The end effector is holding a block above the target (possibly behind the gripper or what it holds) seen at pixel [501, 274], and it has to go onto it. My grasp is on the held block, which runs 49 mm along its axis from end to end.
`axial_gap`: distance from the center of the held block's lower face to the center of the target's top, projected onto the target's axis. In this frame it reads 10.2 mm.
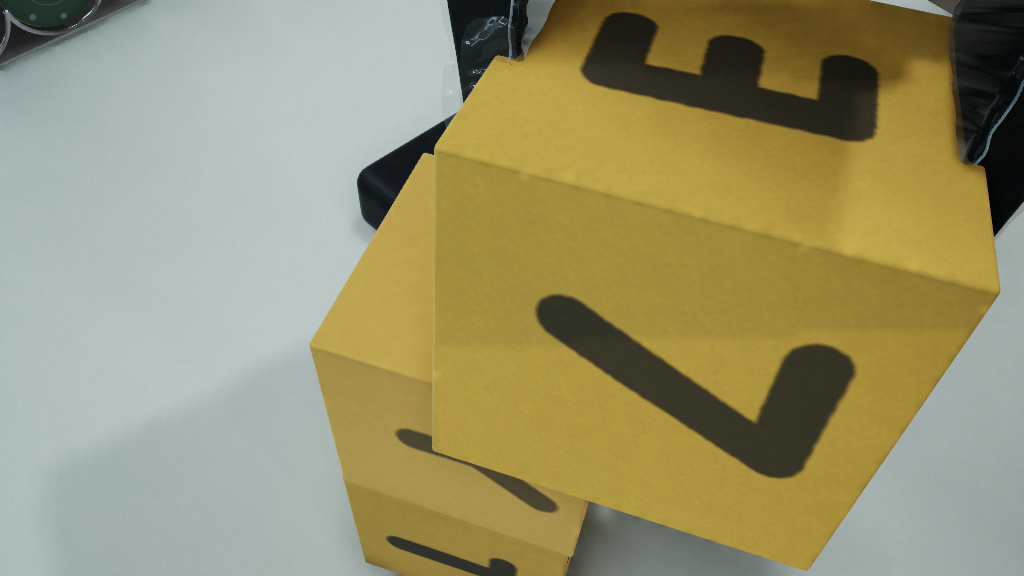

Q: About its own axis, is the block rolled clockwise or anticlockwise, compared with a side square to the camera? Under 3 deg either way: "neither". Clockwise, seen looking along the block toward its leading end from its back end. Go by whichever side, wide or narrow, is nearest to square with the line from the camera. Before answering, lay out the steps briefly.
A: Across its leading end, its midline runs from [491, 322] to [820, 418]
Square to the camera, that would run from [492, 320] to [820, 420]
So it's rolled about 1° anticlockwise
Final answer: neither

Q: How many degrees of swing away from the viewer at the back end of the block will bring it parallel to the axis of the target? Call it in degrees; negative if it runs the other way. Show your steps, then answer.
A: Leading end at [650, 368]
30 mm back along its center line: [696, 212]
If it were straight, that would be at [691, 229]
The difference has a component of 18.3 px away from the viewer
At about 5.96 px/mm, that's 18.3 / 5.96 = 3.1 mm
Its back end leans asin(3.1 / 30) = 6° that way, so its leading end points toward the viewer
Final answer: -6

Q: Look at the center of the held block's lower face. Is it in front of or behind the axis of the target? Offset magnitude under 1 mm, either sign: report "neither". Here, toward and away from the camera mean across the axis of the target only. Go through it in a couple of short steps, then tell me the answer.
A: Leading end at [650, 368], target at [501, 274]
Gap along the axis ≈ 10.2 mm
Pushed straight on, it lands at [639, 405]
Its miss has a component of 107.6 px toward the viewer
Scale that way ≈ 4.9 px/mm
Offset = 107.6 / 4.9 = 22.0 mm
Final answer: In front

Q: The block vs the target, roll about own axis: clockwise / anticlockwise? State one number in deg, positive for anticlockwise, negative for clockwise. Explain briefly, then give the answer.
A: Across its leading end, its midline runs from [491, 322] to [820, 418]
Matched to the target, that would run from [491, 322] to [820, 418]
So it's rolled about 0°
Final answer: 0

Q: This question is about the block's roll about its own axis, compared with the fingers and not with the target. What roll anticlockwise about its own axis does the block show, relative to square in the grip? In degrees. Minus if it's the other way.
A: -1

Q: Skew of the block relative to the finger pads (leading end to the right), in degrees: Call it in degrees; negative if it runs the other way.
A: -1
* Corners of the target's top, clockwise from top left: [423, 150], [669, 214], [602, 436], [306, 344]
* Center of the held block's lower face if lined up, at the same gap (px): [502, 235]
